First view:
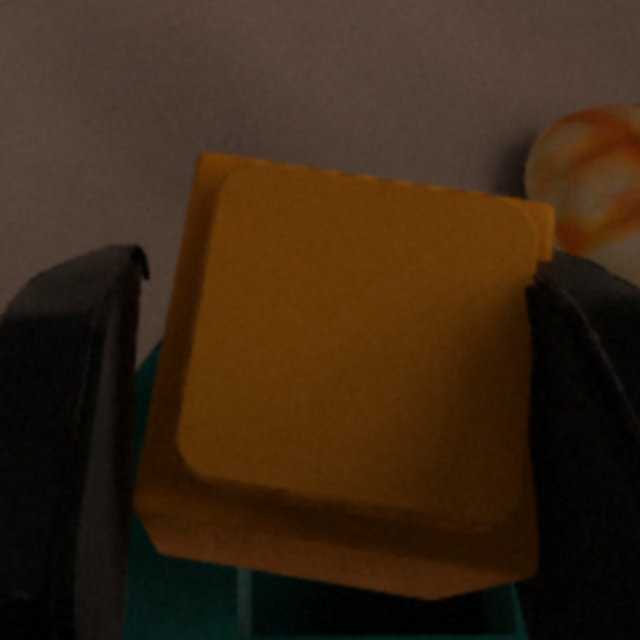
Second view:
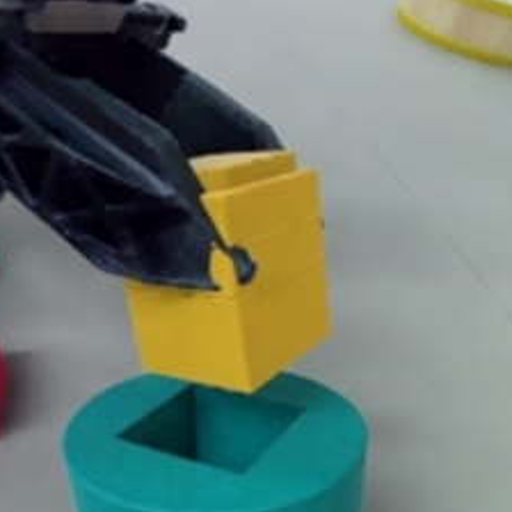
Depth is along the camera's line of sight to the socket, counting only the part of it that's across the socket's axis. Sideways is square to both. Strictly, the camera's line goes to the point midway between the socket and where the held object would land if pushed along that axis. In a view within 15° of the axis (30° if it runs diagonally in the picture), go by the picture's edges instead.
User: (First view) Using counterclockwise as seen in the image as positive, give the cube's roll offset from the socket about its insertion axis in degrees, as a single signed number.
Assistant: -9
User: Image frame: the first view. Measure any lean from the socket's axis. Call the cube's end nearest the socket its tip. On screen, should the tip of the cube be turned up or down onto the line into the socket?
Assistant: down
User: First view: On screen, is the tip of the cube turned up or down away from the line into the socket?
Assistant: up
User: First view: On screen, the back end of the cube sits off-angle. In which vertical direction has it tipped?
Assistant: Down
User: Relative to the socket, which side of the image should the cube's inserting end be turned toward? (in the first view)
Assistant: Right
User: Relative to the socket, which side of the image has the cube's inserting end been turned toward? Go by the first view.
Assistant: Left
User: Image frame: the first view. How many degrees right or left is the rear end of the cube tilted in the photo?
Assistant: 6° right.
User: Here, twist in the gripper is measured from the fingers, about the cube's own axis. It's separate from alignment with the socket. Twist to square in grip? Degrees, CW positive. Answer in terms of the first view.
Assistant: -9°
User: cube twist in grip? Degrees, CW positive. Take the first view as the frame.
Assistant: +9°
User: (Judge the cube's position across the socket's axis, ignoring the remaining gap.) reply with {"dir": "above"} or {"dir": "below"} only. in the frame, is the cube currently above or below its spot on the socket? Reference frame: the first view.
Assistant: {"dir": "above"}
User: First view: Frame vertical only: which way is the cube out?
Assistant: Toward the top
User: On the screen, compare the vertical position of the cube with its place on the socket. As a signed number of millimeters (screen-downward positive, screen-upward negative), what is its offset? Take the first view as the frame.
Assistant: -3.2 mm
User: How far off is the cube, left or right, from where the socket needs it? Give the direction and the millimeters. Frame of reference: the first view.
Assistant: 6.4 mm left
